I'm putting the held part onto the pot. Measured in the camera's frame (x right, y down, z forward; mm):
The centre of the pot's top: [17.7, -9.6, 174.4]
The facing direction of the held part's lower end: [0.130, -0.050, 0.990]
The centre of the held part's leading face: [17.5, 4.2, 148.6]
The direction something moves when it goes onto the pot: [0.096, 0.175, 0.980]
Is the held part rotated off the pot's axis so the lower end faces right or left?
Right

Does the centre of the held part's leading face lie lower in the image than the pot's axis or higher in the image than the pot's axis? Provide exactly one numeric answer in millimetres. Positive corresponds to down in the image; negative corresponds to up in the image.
18.1

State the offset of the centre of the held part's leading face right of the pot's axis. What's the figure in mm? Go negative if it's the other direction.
2.0

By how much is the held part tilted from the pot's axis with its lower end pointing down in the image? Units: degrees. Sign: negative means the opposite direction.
-13
